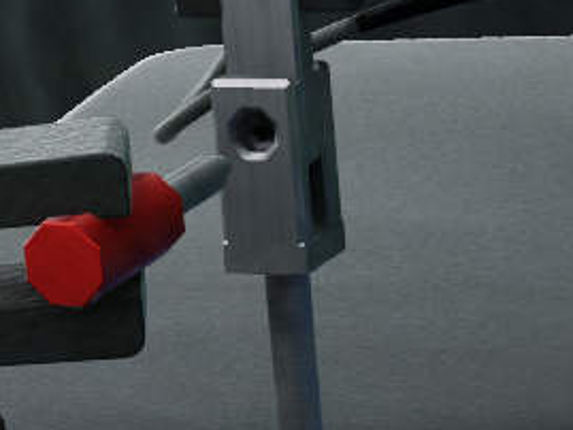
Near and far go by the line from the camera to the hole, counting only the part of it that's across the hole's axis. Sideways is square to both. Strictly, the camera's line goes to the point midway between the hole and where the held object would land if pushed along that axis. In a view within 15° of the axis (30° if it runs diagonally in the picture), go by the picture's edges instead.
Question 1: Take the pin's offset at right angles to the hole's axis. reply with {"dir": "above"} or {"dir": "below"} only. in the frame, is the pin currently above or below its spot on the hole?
{"dir": "below"}

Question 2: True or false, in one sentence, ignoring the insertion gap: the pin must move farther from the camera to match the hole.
True, it must move farther from the camera.
